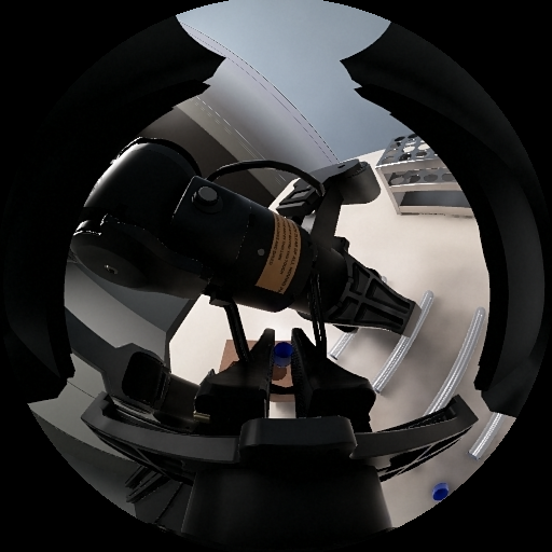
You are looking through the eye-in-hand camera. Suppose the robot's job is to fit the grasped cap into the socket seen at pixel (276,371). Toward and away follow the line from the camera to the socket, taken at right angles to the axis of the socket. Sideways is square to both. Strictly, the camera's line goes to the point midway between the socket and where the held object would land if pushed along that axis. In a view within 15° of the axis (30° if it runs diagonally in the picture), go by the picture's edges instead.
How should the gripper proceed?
Tilt the grasped cap's rear end 14.5° to the left, pivoting on its leading end. Shift the grasped cap 7.8 mm to the left and 11.5 mm further from the camera. Then push it straight in.

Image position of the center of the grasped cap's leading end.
[282, 361]

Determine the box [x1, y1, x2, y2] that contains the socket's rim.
[267, 362, 286, 380]

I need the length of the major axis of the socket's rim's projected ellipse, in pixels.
20

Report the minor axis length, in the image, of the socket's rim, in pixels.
18

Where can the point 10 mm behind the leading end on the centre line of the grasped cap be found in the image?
[283, 354]

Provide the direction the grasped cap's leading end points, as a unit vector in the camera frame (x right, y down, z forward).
[-0.02, 0.78, 0.62]

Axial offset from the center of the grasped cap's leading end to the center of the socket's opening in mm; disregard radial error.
Can't tell exactly at this size: probably 35 to 54 mm. A closer look would help.

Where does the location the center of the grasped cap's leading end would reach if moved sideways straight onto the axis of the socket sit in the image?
[264, 354]

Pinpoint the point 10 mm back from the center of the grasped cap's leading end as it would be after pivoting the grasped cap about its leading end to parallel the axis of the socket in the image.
[279, 356]

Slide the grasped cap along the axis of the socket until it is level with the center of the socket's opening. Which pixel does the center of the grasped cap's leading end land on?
[291, 376]
